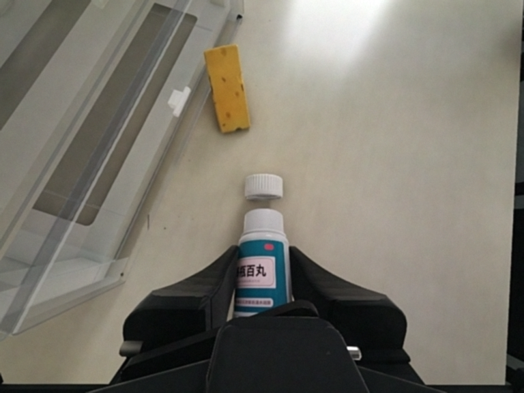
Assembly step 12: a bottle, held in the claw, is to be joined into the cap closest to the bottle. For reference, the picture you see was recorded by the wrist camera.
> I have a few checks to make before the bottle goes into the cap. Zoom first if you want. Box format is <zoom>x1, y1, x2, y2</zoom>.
<zoom>160, 160, 340, 340</zoom>
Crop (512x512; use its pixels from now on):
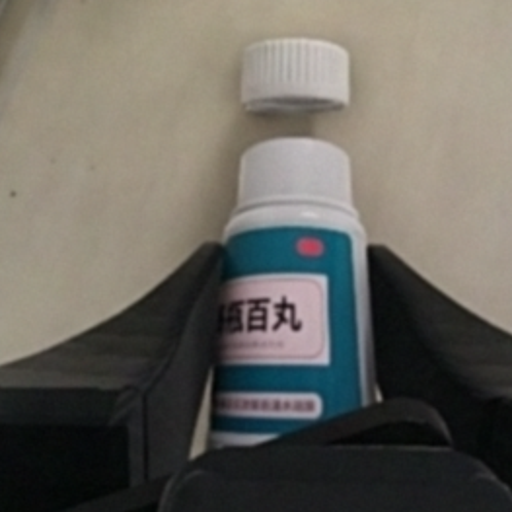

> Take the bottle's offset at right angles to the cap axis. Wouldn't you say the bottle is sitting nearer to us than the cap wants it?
Yes

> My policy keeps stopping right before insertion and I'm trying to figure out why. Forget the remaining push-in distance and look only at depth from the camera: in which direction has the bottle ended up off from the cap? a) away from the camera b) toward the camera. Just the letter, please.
b

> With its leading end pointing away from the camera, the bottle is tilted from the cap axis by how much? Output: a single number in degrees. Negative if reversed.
23

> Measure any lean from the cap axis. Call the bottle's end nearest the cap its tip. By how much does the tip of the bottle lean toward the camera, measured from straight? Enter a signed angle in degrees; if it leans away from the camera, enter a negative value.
-23°
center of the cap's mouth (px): (294, 106)
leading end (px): (295, 163)
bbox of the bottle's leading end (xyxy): [241, 138, 348, 184]
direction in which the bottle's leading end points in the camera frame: [0.01, -0.84, 0.54]
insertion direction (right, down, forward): [0.02, -0.99, 0.17]
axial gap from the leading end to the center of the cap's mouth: 20 mm
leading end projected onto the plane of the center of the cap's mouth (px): (296, 95)
